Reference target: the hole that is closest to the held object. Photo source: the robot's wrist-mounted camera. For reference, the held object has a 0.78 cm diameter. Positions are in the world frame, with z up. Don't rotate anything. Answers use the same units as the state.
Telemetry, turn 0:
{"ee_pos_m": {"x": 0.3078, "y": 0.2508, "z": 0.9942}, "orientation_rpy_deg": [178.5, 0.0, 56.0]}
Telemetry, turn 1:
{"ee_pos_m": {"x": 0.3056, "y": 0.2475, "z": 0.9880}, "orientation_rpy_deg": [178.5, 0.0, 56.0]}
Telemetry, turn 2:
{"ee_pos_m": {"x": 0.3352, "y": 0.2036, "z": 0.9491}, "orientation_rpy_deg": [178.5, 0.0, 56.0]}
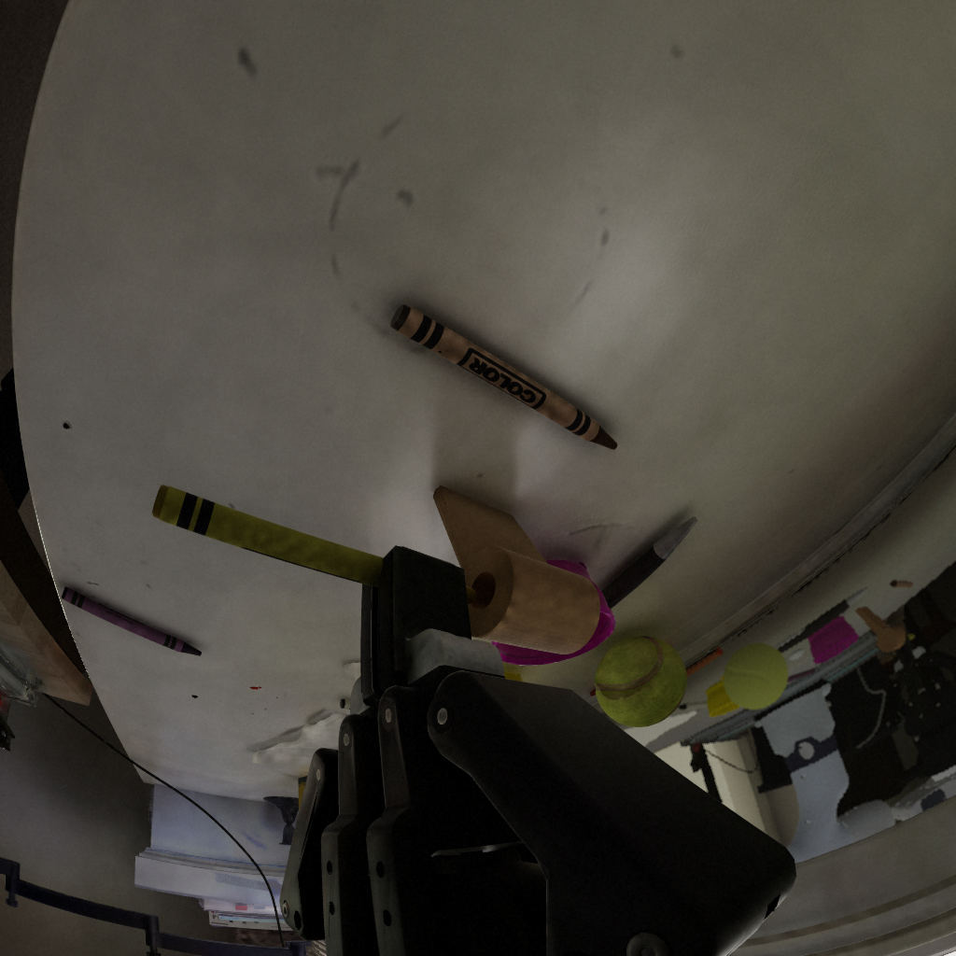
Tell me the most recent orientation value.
[178.5, 0.0, 56.0]
